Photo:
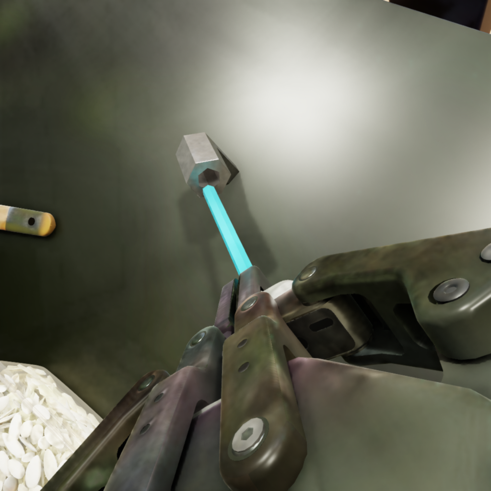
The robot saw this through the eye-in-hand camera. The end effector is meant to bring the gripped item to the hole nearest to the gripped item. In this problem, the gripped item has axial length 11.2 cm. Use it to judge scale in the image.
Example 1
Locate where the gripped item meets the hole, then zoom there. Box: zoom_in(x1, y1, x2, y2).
zoom_in(150, 140, 250, 240)
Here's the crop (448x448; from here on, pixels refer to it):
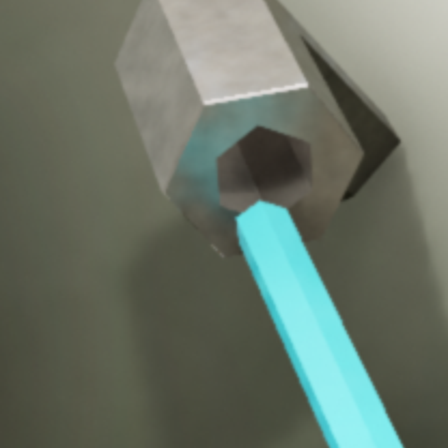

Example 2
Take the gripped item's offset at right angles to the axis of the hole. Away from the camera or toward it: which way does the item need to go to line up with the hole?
toward

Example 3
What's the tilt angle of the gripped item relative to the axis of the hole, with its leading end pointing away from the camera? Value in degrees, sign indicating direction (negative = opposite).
1

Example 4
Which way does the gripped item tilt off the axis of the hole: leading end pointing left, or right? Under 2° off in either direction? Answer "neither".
neither

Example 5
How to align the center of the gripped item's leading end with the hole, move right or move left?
right

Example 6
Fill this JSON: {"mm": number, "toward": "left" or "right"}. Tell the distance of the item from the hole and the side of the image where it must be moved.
{"mm": 2.8, "toward": "right"}

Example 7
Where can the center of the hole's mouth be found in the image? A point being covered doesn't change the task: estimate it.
(265, 174)

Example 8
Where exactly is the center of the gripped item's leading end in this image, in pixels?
(262, 225)

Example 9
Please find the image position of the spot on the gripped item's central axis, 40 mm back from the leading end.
(343, 414)

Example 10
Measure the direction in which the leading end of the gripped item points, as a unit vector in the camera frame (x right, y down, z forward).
[-0.28, -0.61, 0.74]

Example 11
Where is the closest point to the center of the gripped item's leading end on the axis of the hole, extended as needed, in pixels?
(271, 188)

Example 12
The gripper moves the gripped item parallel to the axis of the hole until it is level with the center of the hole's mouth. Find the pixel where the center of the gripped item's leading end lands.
(256, 211)
